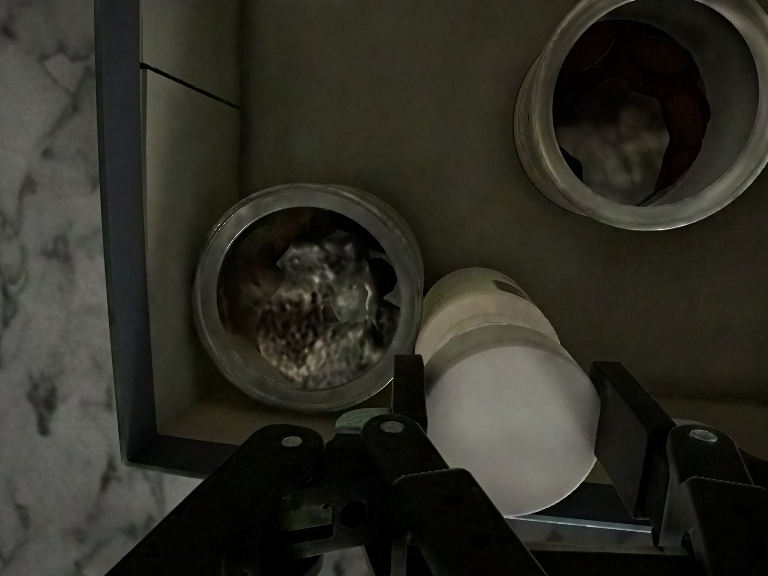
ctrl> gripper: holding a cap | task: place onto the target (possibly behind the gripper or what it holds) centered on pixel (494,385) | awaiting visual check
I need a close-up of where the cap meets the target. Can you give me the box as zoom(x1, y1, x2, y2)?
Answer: zoom(370, 230, 650, 510)
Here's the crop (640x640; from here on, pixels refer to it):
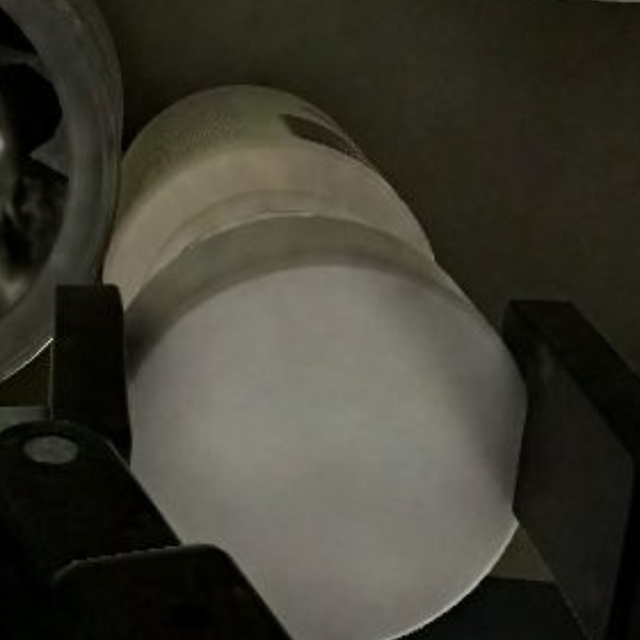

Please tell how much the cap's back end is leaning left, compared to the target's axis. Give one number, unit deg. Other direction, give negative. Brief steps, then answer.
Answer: Leading end at (294, 406)
10 mm back along its center line: (308, 442)
If it were straight, that would be at (303, 437)
The difference has a component of 3.3 px right
At about 9.07 px/mm, that's 3.3 / 9.07 = 0.4 mm
Its back end leans asin(0.4 / 10) = 2° that way, so its leading end points left
=> -2

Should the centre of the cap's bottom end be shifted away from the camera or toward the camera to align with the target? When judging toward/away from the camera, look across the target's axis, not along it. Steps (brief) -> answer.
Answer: Leading end at (294, 406), target at (284, 354)
Gap along the axis ≈ 29.4 mm
Pushed straight on, it lands at (271, 332)
Its miss has a component of 25.0 px toward the camera
Scale that way ≈ 7.02 px/mm
Offset = 25.0 / 7.02 = 3.6 mm
=> away

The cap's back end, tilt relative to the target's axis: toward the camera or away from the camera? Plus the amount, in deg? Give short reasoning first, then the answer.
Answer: Leading end at (294, 406)
10 mm back along its center line: (308, 442)
If it were straight, that would be at (303, 437)
The difference has a component of 6.9 px away from the camera
At about 8.63 px/mm, that's 6.9 / 8.63 = 0.8 mm
Its back end leans asin(0.8 / 10) = 5° that way, so its leading end points toward the camera
=> away, 5°

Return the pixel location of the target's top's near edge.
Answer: (240, 214)

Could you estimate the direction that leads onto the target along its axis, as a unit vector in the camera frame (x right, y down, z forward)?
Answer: [0.07, -0.16, 0.98]

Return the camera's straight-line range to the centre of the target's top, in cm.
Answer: 20.6 cm

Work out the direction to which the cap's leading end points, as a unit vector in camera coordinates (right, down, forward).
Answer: [0.01, -0.22, 0.97]

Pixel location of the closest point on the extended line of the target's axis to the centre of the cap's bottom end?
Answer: (309, 432)
